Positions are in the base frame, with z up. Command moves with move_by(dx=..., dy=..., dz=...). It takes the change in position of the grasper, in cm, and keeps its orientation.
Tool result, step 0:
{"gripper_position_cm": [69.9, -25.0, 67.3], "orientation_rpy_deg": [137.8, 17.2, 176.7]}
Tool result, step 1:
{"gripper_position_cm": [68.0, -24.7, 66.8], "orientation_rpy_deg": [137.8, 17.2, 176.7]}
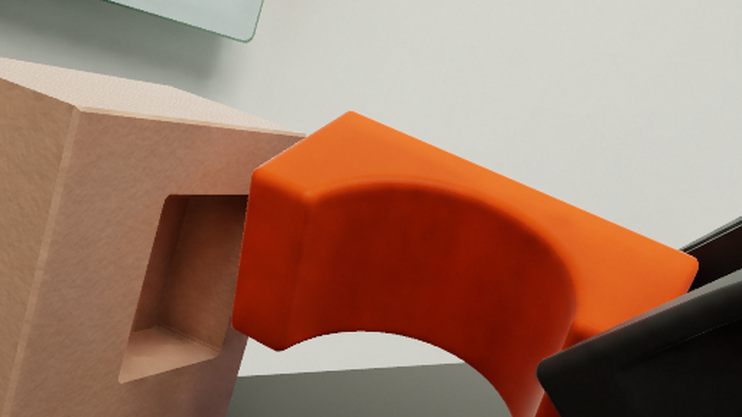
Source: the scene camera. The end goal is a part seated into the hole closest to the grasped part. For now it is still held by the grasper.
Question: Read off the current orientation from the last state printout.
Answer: [137.8, 17.2, 176.7]
